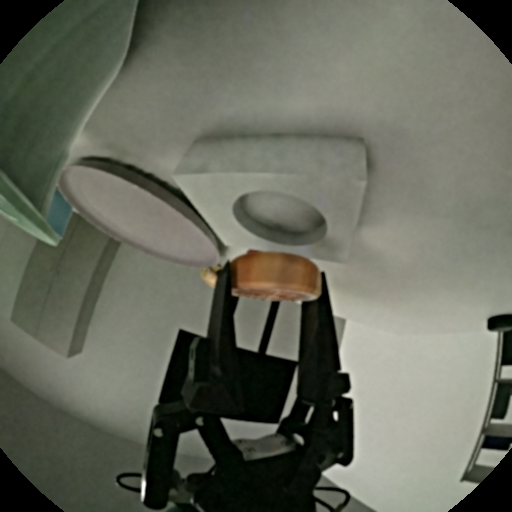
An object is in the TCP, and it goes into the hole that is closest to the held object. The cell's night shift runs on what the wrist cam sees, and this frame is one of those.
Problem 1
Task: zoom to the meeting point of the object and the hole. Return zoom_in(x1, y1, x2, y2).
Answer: zoom_in(160, 150, 350, 340)
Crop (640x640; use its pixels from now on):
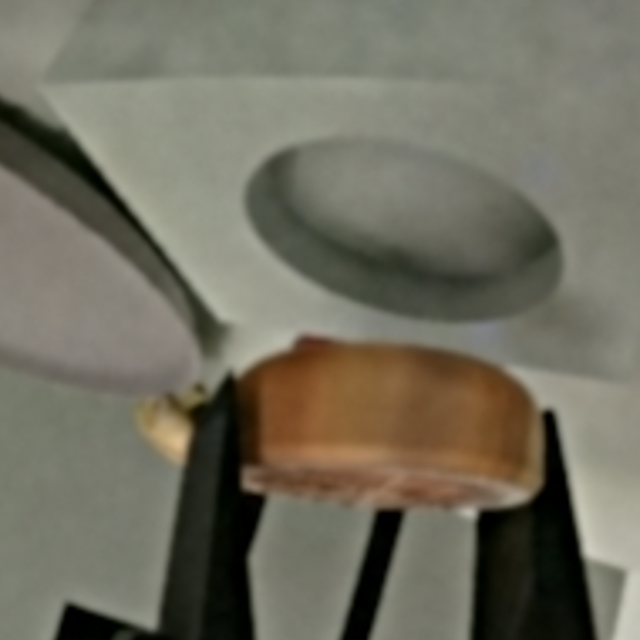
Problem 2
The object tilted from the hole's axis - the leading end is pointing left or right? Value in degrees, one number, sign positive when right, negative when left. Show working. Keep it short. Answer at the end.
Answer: Leading end at [385, 379]
20 mm back along its center line: [378, 490]
If it were straight, that would be at [355, 485]
The difference has a component of 23.0 px right
At about 5.84 px/mm, that's 23.0 / 5.84 = 3.9 mm
Its rear end leans asin(3.9 / 20) = 11° that way, so its leading end points left
Answer: -11
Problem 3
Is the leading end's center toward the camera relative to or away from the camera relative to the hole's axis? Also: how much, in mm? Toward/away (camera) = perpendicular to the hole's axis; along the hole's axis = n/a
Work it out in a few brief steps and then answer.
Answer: Leading end at [385, 379], hole at [400, 245]
Gap along the axis ≈ 23.2 mm
Pushed straight in, it lands at [414, 268]
Its miss has a component of 19.0 px away from the camera
Scale that way ≈ 2.65 px/mm
Offset = 19.0 / 2.65 = 7.2 mm
Answer: away, 7.2 mm
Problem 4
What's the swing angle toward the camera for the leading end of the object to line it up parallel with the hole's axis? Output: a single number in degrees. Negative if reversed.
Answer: -3
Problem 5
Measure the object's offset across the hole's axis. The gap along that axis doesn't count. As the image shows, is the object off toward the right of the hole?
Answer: Yes
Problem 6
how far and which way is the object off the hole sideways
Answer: 3.7 mm right
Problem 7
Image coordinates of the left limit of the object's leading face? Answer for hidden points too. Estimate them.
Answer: [251, 368]
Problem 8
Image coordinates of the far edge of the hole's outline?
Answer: [383, 312]
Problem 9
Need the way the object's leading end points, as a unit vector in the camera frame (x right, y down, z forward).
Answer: [0.08, -0.95, 0.30]
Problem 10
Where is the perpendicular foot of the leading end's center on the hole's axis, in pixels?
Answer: [368, 359]
